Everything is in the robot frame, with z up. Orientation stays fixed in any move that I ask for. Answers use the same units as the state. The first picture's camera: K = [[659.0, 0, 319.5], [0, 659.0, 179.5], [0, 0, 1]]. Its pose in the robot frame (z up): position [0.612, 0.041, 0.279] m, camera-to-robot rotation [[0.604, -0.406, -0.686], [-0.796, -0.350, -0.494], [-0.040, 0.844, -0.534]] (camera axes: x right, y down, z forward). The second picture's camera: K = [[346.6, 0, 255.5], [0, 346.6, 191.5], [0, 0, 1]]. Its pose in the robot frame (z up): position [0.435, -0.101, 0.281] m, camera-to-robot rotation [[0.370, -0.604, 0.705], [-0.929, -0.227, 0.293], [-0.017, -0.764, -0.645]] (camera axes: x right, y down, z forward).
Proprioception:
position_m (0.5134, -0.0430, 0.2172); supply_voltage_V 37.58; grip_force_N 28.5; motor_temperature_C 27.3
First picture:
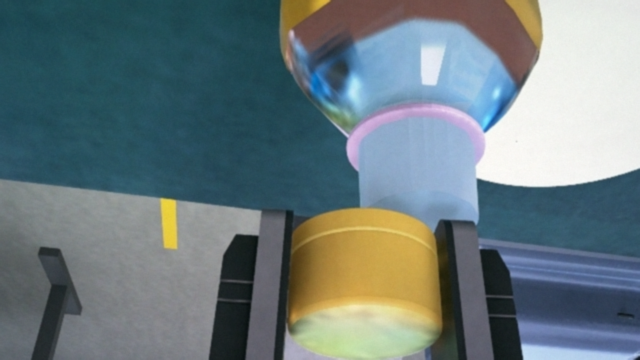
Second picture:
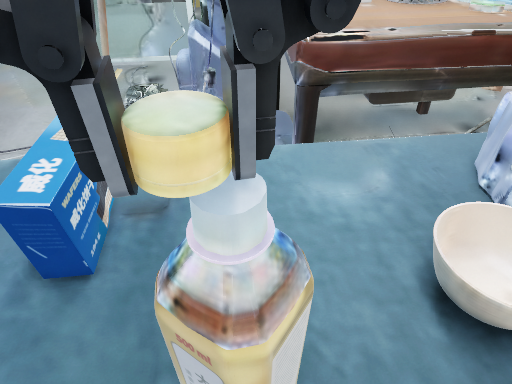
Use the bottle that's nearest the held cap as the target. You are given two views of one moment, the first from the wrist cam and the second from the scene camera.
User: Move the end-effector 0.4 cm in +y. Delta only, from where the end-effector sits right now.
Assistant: (0.0000, 0.0040, 0.0000)

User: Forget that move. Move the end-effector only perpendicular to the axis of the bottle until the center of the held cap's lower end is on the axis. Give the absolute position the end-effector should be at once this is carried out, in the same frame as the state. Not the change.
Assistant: (0.5183, -0.0561, 0.2172)
